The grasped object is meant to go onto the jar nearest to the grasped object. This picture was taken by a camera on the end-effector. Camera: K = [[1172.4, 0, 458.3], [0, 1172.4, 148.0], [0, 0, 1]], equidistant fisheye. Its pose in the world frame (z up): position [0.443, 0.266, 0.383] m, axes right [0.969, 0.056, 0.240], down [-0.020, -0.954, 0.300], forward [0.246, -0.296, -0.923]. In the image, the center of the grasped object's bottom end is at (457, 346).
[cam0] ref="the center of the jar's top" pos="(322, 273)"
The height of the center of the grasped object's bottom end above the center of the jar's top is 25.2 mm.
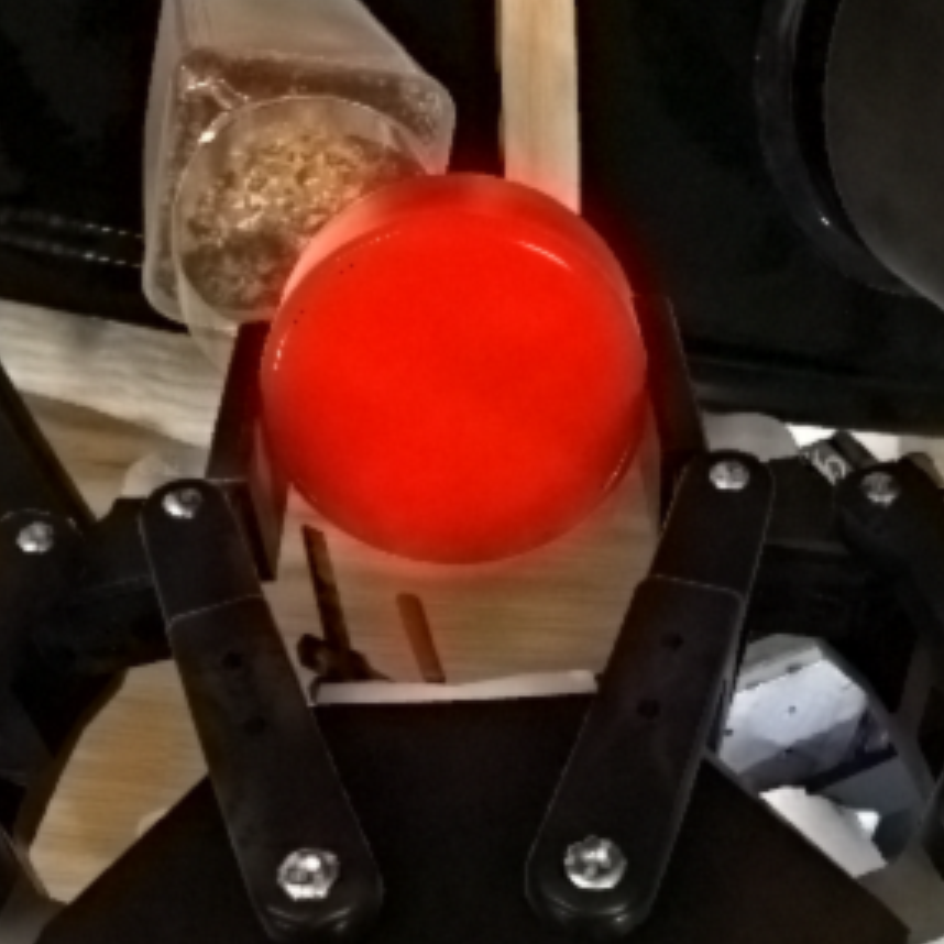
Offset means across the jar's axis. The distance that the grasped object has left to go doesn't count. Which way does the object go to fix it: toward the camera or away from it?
Toward the camera, 9.4 mm.
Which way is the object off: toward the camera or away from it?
Away from the camera, 9.4 mm.
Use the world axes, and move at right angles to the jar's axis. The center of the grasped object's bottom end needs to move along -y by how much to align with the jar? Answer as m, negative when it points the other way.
-0.0025
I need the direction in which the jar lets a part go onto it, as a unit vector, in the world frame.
[0.00, 0.00, -1.00]
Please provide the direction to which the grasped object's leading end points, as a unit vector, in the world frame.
[0.27, -0.07, -0.96]
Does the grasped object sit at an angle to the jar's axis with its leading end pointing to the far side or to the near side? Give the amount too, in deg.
10 deg to the far side
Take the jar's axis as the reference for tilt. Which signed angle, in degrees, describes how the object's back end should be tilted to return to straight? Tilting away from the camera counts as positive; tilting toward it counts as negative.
+10°
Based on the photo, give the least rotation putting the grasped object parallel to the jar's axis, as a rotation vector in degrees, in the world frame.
[4, 16, 0]
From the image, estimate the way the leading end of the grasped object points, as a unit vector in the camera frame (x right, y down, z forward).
[0.03, -0.22, 0.97]
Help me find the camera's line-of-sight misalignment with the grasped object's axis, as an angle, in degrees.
23
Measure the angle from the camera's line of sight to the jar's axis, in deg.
25
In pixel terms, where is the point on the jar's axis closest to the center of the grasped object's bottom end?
(344, 338)
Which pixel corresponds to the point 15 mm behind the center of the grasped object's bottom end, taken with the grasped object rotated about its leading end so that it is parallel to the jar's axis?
(482, 392)
